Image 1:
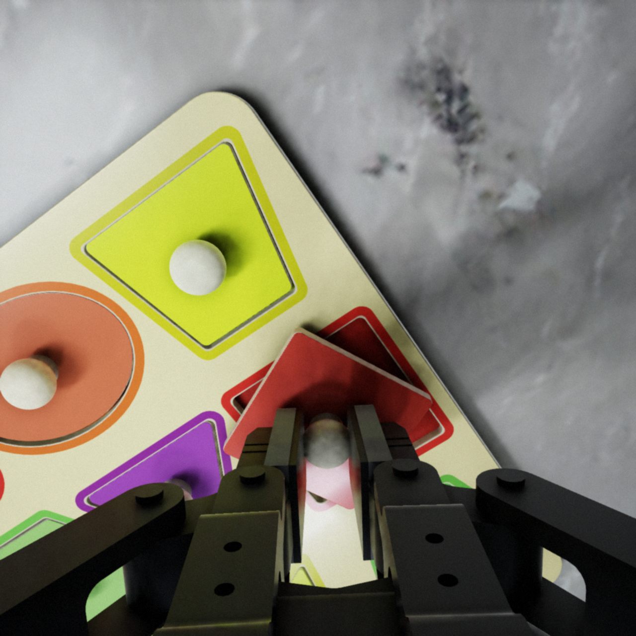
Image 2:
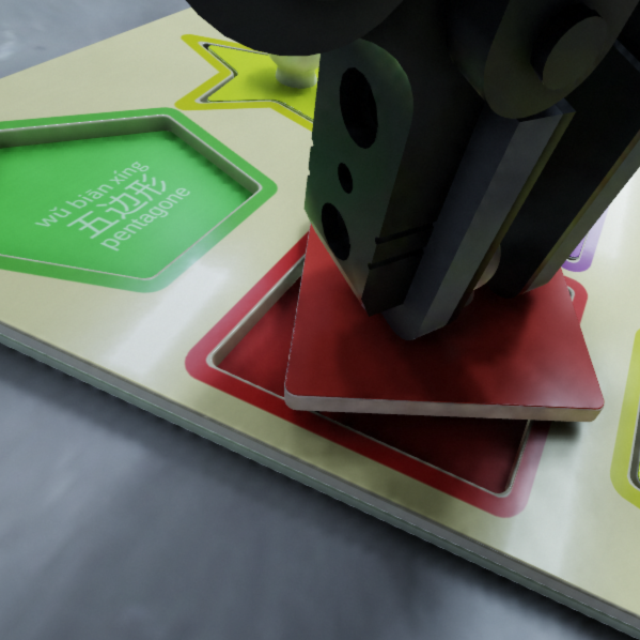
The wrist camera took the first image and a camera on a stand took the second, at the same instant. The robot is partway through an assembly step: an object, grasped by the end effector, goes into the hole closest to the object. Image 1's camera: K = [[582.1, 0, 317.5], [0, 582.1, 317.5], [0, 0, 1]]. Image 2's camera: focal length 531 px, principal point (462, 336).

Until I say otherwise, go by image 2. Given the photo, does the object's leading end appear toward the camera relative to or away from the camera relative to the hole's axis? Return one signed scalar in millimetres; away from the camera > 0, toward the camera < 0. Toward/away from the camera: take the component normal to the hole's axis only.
3
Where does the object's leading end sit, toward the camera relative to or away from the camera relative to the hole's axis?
away
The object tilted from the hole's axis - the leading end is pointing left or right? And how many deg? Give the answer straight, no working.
right, 0.5°
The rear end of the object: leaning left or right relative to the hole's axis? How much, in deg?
left, 0.5°
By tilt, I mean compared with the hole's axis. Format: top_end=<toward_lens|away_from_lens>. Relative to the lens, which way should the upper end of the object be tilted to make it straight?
top_end=toward_lens
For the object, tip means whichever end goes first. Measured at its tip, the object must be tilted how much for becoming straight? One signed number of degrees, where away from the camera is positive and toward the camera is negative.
+2.2°
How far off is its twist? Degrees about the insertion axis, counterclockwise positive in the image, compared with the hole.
+25.2
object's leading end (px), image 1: (325, 420)
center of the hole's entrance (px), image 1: (339, 416)
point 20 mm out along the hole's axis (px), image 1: (345, 458)
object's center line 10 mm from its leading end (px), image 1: (327, 441)
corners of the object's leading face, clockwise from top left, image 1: (296, 324), (432, 395), (351, 503), (222, 444)
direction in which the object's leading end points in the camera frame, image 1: [-0.02, -0.39, 0.92]
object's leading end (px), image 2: (440, 303)
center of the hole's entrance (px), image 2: (418, 320)
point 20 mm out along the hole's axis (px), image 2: (441, 218)
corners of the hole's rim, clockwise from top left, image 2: (358, 199), (574, 289), (506, 498), (204, 362)
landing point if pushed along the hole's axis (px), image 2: (438, 312)
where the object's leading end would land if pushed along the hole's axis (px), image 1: (325, 416)
